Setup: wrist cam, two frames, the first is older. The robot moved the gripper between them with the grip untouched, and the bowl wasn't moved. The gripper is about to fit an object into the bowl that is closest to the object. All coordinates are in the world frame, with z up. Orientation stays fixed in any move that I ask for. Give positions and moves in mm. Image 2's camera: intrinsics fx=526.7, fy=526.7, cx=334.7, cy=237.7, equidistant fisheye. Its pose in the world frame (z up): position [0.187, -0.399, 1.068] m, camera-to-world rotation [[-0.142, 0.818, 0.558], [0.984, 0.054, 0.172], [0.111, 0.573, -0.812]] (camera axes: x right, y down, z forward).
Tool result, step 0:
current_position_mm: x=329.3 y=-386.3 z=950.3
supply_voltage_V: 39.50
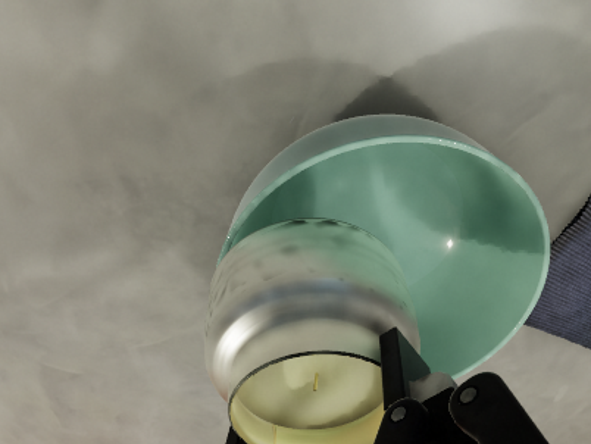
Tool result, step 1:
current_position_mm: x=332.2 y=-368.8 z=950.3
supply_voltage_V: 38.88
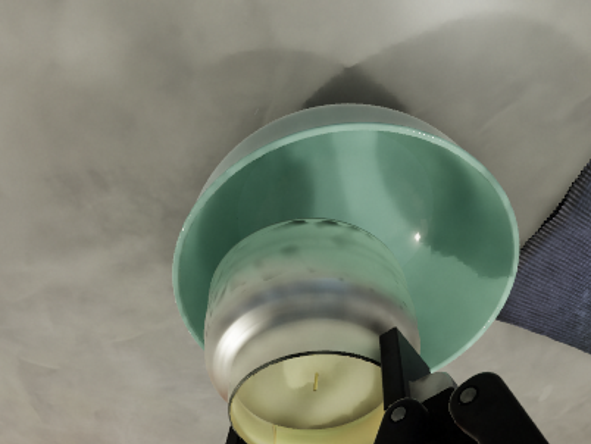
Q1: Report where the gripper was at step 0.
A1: x=329.3 y=-386.3 z=950.3

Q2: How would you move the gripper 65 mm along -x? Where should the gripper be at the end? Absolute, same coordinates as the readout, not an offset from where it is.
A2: x=267.2 y=-368.8 z=950.3
